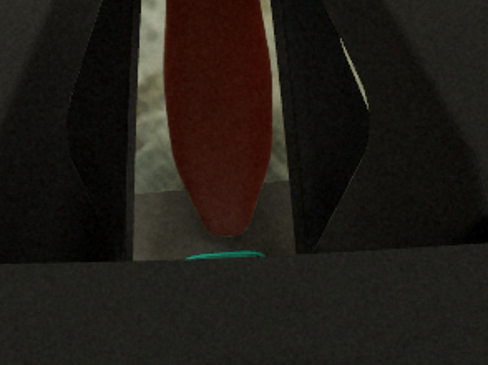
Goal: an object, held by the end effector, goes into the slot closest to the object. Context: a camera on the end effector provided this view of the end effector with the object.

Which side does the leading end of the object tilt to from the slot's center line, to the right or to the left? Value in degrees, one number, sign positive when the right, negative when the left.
0
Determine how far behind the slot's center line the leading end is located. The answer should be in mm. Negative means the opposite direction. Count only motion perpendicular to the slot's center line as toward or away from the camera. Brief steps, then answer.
Leading end at [227, 232], slot at [222, 271]
Gap along the axis ≈ 3.2 mm
Pushed straight in, it lands at [227, 239]
Its miss has a component of 31.9 px away from the viewer
Scale that way ≈ 2.86 px/mm
Offset = 31.9 / 2.86 = 11.2 mm
Answer: +11.2
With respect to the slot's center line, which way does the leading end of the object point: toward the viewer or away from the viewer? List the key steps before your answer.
If it were straight, the object would be seen about 38° from end-on
It's seen about 30° from end-on
Its rear end leans 38 - 30 = 8° toward the viewer, so its leading end points away from the viewer
Answer: Away
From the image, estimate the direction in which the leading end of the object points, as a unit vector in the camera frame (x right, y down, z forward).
[0.03, 0.56, 0.83]
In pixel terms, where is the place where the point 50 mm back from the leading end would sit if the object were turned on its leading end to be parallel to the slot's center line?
[217, 95]
